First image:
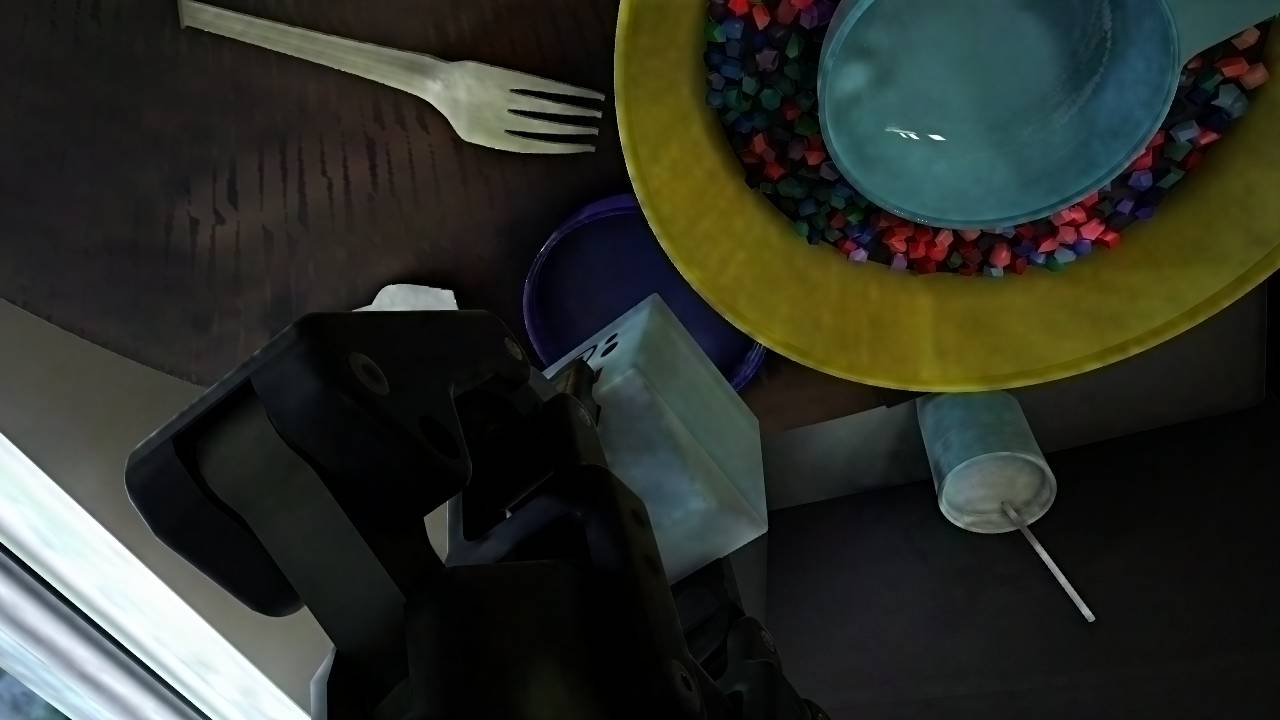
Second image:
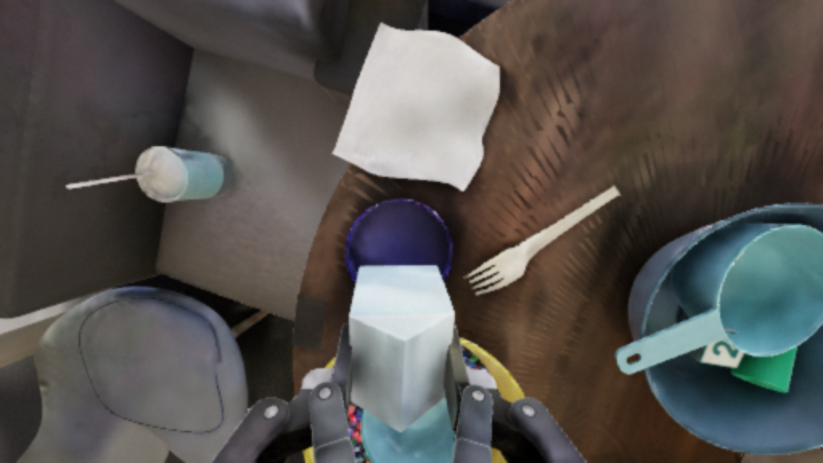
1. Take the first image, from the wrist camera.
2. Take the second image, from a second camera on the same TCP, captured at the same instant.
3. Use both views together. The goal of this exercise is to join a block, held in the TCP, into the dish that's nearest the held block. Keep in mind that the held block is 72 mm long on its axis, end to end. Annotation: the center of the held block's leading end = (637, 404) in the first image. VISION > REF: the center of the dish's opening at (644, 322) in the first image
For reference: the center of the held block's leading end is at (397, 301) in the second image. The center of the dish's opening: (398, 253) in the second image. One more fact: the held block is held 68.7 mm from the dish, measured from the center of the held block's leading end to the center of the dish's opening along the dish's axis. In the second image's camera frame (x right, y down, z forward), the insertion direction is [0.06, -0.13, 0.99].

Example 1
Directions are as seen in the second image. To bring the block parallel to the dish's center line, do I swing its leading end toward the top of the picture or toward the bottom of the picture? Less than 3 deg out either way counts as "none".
Down
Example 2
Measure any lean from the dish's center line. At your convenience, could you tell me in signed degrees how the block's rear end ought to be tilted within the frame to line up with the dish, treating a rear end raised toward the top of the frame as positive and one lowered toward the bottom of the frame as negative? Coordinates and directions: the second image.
+11°
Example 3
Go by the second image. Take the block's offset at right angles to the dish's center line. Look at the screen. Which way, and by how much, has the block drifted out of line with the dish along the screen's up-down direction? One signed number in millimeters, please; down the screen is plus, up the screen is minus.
+16.8 mm
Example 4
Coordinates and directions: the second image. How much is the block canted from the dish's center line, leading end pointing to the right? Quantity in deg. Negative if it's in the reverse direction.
-9
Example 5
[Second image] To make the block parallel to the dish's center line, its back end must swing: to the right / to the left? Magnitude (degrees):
Left, 9 deg
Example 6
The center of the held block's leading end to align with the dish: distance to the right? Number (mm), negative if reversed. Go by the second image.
-6.7
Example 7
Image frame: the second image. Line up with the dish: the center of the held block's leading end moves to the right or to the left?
Left
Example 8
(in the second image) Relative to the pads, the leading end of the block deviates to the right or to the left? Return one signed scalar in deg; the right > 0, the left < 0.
-2
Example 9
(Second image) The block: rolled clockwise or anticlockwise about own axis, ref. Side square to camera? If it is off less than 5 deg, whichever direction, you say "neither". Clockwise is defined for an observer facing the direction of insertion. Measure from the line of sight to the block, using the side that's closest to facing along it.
Clockwise
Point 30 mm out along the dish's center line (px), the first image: (631, 369)
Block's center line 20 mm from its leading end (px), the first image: (629, 435)
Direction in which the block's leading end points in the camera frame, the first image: [0.10, -0.35, 0.93]
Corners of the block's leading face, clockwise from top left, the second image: (358, 265), (437, 264), (432, 333), (359, 335)
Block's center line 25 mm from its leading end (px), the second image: (399, 324)
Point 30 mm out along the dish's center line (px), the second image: (394, 261)
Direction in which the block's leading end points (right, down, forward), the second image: [-0.10, -0.33, 0.94]
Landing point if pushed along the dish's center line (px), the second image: (406, 273)
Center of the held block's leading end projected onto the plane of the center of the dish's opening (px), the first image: (666, 285)
